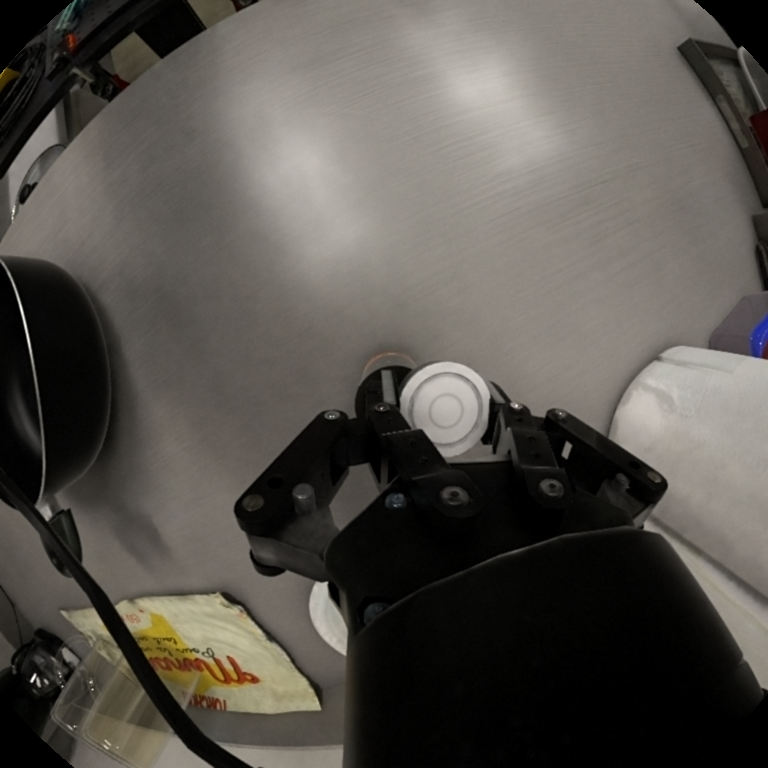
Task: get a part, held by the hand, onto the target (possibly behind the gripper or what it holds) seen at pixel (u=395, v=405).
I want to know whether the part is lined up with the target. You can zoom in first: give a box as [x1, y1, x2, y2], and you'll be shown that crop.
[290, 250, 550, 510]
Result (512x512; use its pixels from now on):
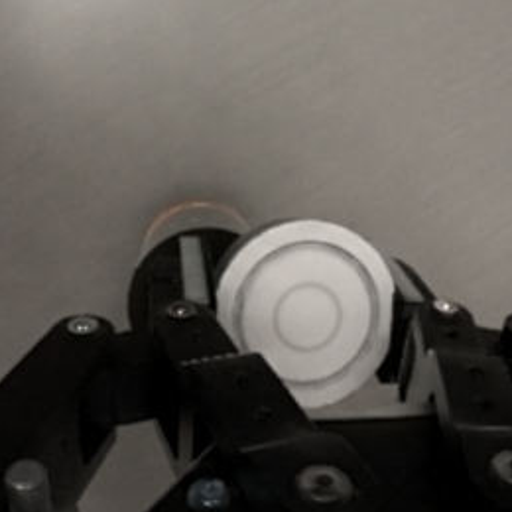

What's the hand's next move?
Swing the part's tail end 4° left and 4° down in the image, pivoting on its leading end. Shift the part 19.2 mm left and 4.4 mm down in the image. Then slide it straight on.

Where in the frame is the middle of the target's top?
[206, 306]

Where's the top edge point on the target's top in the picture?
[207, 226]

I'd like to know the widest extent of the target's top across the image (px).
160 px

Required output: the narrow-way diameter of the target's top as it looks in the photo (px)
152 px

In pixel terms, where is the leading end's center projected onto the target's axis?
[209, 325]

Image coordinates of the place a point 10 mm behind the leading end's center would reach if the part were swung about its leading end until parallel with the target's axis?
[301, 318]

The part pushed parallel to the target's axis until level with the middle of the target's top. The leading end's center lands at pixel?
[283, 289]
